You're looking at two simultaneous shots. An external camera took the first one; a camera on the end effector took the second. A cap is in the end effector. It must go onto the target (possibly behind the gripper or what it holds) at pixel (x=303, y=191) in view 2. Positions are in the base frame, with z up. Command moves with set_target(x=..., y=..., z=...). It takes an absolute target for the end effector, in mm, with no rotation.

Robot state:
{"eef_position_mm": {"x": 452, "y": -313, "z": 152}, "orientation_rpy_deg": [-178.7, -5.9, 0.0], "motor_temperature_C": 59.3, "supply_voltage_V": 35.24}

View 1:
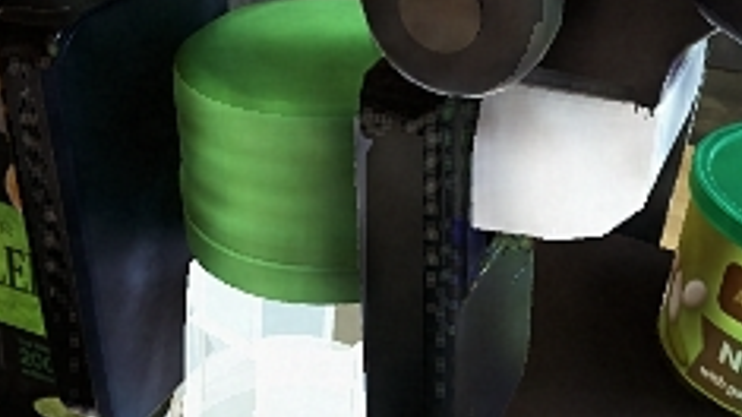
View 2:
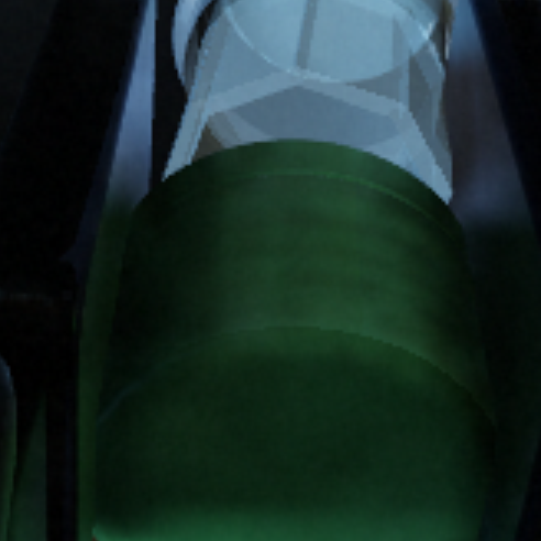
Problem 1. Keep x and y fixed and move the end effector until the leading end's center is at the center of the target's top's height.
set_target(x=452, y=-313, z=148)

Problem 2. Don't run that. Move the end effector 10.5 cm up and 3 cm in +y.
set_target(x=452, y=-283, z=257)
